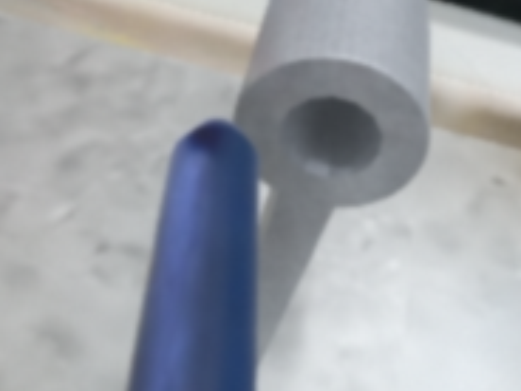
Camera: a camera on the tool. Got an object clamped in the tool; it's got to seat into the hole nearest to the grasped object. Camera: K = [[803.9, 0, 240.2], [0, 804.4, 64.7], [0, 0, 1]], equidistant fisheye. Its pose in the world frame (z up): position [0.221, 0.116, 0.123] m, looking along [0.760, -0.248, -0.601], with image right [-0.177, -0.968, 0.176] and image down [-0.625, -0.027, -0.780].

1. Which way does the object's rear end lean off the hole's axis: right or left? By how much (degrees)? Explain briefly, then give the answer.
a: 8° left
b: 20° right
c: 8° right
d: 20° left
Leading end at (217, 136)
30 mm back along its center line: (197, 351)
If it were straight, that would be at (147, 350)
The difference has a component of 49.5 px right
At about 11.33 px/mm, that's 49.5 / 11.33 = 4.4 mm
Its rear end leans asin(4.4 / 30) = 8° that way, so its leading end points left
=> c
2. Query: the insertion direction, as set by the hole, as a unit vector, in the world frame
[0.93, -0.36, 0.00]
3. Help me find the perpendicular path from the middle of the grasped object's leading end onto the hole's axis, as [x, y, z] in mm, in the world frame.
[-4.6, -11.9, 0.9]
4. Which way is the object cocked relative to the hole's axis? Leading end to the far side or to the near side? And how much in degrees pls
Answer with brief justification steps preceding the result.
If it were straight, the object would be seen about 42° from end-on
It's seen about 39° from end-on
Its rear end leans 42 - 39 = 3° to the near side, so its leading end points to the far side
=> 3° to the far side
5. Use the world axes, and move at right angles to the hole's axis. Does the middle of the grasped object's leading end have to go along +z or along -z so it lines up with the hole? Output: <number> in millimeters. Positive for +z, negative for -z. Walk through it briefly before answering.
Move right ≈ 12.8 mm, along [-0.36, -0.93, 0.03]
Move to the far side ≈ -0.5 mm, along [-0.01, -0.03, -1.00]
z: 12.8 × 0.03 + -0.5 × -1.0 = 0.9 mm
=> 0.9
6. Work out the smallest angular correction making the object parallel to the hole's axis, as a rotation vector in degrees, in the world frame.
[-1, -3, -8]
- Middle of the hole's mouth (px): (330, 138)
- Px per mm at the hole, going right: 8.5
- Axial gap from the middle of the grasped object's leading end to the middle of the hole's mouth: 3.6 mm
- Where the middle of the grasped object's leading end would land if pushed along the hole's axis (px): (223, 116)
